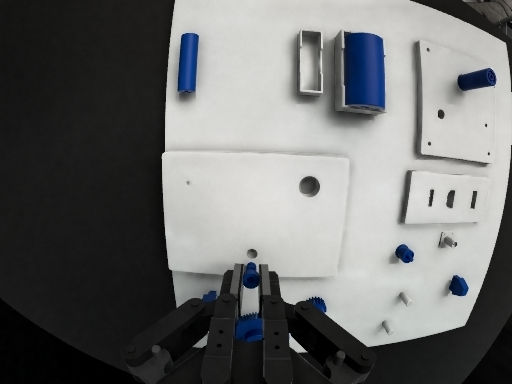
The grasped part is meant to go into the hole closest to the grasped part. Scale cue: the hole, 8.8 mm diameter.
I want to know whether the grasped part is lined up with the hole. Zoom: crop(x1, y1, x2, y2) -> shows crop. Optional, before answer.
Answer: crop(220, 220, 320, 320)
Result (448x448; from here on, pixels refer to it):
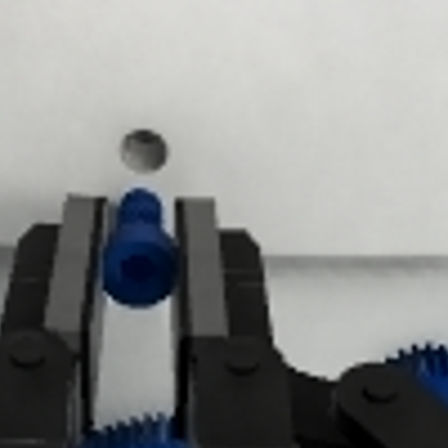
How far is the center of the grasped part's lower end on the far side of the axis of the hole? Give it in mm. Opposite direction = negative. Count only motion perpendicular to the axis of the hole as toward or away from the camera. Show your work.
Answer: Leading end at (140, 208), hole at (143, 152)
Gap along the axis ≈ 6.1 mm
Pushed straight in, it lands at (142, 193)
Its miss has a component of 41.0 px farther from the camera
Scale that way ≈ 4.7 px/mm
Offset = 41.0 / 4.7 = 8.7 mm
=> 8.7
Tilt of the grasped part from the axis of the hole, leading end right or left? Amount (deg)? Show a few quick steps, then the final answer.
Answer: Leading end at (140, 208)
20 mm back along its center line: (139, 254)
If it were straight, that would be at (135, 263)
The difference has a component of 2.8 px right
At about 5.93 px/mm, that's 2.8 / 5.93 = 0.5 mm
Its rear end leans asin(0.5 / 20) = 1° that way, so its leading end points left
=> left, 1°
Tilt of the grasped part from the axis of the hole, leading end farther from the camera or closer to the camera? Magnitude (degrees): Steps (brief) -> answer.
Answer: If it were straight, the grasped part would be seen about 28° from end-on
It's seen about 23° from end-on
Its rear end leans 28 - 23 = 5° closer to the camera, so its leading end points farther from the camera
=> farther, 5°
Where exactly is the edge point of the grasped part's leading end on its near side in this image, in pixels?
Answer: (142, 188)
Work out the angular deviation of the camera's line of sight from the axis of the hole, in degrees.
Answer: 25°
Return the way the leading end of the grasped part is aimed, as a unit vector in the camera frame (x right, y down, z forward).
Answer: [-0.01, -0.11, 0.99]
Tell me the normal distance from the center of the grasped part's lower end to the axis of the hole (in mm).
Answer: 8.7 mm
